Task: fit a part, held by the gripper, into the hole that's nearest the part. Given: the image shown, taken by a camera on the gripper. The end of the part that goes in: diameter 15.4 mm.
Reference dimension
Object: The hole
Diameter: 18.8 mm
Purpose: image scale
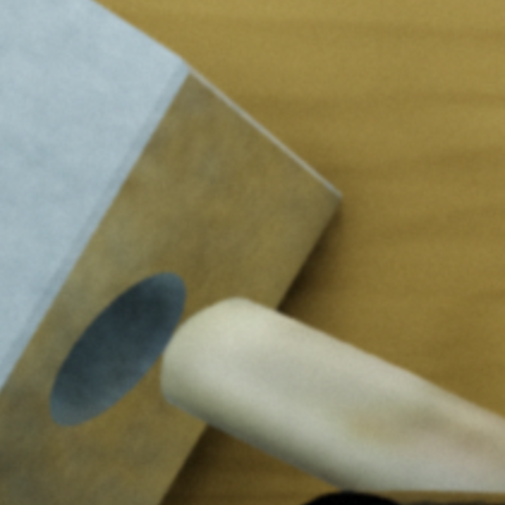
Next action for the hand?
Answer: Swing the part's tail end 12.1° away from the camera, pivoting on its leading end. Move the part 3.5 mm down in the image and 2.1 mm away from the camera. Then push it straight in.
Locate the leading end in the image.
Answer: [195, 344]
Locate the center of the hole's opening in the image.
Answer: [124, 348]
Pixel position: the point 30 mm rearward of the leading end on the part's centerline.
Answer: [459, 469]
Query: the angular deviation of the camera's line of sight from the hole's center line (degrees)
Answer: 72.2°
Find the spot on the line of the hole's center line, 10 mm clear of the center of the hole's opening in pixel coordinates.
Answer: [231, 395]
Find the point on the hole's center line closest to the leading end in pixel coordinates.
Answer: [182, 373]
